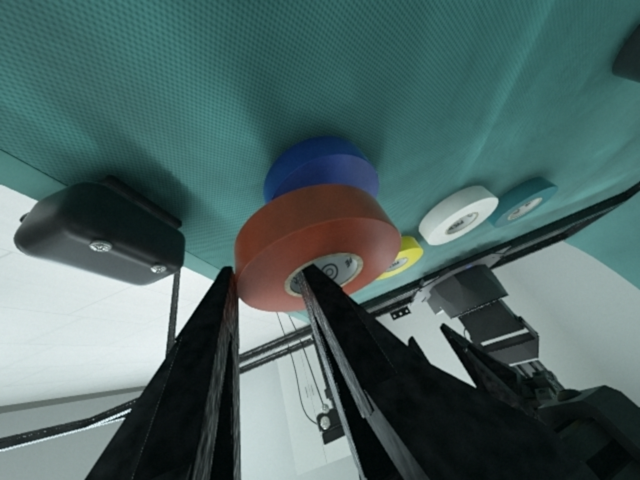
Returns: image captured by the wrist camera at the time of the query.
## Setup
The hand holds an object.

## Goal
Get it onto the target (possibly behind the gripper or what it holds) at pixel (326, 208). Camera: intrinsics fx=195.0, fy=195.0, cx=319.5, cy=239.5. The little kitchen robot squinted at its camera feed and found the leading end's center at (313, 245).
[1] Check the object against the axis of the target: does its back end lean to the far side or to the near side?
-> near side

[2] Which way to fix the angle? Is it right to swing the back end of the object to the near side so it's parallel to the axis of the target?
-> no

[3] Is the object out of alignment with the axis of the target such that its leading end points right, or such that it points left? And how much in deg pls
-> 1 degree right

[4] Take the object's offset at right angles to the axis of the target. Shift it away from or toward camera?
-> Away

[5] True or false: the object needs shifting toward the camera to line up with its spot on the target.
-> False
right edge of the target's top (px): (380, 184)
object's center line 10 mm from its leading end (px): (319, 261)
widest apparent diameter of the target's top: 119 px
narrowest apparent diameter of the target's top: 80 px
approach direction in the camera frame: [-0.32, -0.78, 0.54]
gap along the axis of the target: 29 mm
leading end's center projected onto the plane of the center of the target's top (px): (299, 207)
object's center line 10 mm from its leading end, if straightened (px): (319, 261)
